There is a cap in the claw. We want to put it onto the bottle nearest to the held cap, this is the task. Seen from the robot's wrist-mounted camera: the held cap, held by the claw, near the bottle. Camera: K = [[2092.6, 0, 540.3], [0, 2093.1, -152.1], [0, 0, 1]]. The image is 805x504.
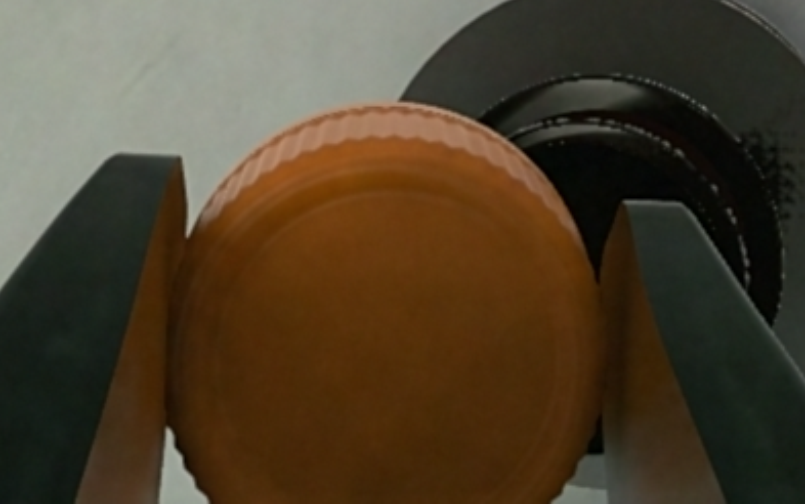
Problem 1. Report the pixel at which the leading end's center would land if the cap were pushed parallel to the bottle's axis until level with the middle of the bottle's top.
(396, 298)

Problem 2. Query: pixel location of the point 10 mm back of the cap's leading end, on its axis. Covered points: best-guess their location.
(385, 340)

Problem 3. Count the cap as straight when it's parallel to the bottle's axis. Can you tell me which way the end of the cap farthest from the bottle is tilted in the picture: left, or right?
Right

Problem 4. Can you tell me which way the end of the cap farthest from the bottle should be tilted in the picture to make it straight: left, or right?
Left

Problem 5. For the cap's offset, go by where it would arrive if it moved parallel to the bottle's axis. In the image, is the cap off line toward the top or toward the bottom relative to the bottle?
Toward the bottom

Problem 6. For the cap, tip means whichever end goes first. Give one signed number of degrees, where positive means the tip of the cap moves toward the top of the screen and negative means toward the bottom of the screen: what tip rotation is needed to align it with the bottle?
-3

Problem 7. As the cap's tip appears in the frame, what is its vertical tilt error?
Tip tilted up

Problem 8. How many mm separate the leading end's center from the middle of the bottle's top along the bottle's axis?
Hard to tell when looking along the axis: about 0 to 15 mm. A side view would help.

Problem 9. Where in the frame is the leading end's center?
(384, 308)

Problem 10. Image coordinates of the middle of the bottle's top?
(580, 287)

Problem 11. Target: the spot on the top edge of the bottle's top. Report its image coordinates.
(580, 119)
